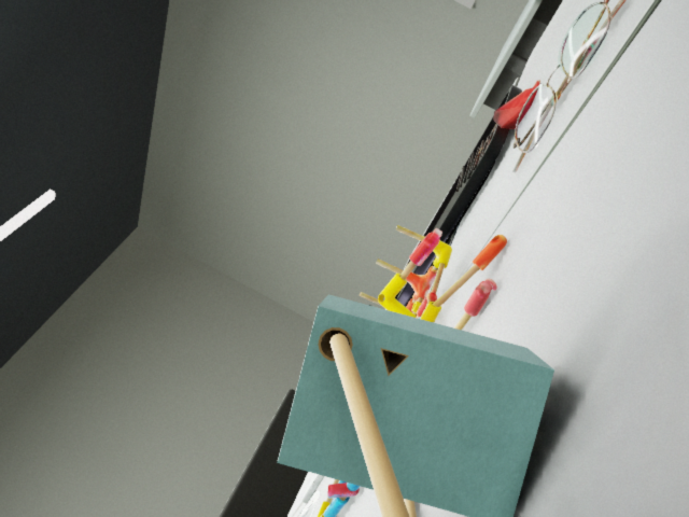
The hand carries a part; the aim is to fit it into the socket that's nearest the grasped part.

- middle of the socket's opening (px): (335, 344)
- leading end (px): (338, 340)
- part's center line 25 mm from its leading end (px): (354, 389)
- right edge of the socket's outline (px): (350, 344)
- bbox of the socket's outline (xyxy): [320, 330, 350, 358]
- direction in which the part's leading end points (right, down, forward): [-0.16, -0.35, 0.92]
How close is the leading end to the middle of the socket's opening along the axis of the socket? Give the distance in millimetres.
Can't tell exactly from nearly end-on: probably 2 to 24 mm. A look from the side would help.
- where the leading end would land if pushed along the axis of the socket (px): (342, 332)
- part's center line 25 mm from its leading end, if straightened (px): (331, 357)
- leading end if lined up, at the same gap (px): (330, 354)
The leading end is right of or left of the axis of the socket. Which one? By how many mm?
right, 2.0 mm
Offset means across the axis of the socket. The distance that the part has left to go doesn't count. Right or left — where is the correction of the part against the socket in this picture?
Left
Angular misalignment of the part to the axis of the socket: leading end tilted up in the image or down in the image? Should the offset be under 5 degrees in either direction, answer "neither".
up
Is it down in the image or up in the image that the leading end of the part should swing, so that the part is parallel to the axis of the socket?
down
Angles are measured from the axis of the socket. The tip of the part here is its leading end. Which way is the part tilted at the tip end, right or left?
Left
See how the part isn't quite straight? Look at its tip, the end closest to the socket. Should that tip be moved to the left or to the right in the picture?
Right
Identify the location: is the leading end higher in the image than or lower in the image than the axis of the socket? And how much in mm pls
higher, 3.7 mm
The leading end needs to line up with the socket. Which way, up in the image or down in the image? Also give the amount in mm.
down, 3.7 mm
